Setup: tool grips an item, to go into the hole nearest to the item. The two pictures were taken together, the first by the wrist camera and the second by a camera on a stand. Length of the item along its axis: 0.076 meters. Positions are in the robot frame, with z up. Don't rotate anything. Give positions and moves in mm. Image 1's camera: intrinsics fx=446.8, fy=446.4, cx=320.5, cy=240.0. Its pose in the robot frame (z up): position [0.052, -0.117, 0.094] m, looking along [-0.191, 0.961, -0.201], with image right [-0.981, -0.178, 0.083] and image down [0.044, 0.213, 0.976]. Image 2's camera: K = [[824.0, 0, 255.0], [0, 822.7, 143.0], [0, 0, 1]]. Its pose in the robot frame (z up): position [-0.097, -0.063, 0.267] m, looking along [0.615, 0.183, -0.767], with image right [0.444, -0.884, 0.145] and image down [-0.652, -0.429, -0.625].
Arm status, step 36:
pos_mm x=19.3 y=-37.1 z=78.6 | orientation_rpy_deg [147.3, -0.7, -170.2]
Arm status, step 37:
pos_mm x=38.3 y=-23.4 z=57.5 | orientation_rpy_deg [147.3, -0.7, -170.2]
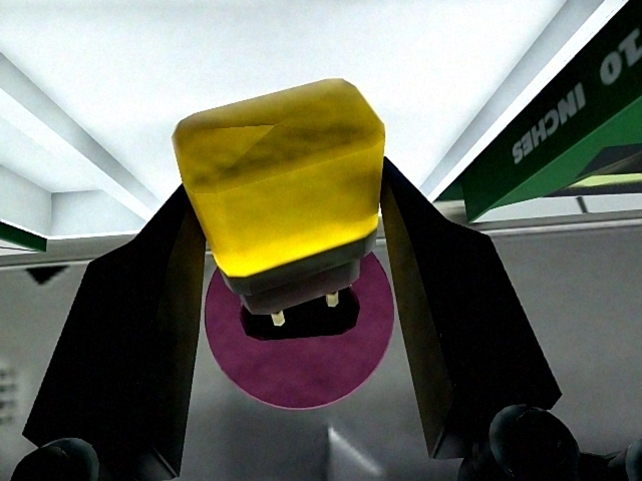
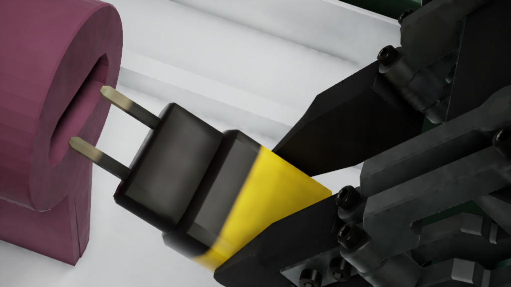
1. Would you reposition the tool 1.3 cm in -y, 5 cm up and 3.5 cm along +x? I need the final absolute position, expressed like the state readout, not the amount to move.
x=73.3 y=-36.4 z=107.5
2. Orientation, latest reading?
[147.3, -0.7, -170.2]
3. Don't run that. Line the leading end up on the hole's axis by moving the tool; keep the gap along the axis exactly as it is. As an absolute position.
x=40.3 y=-23.1 z=56.0
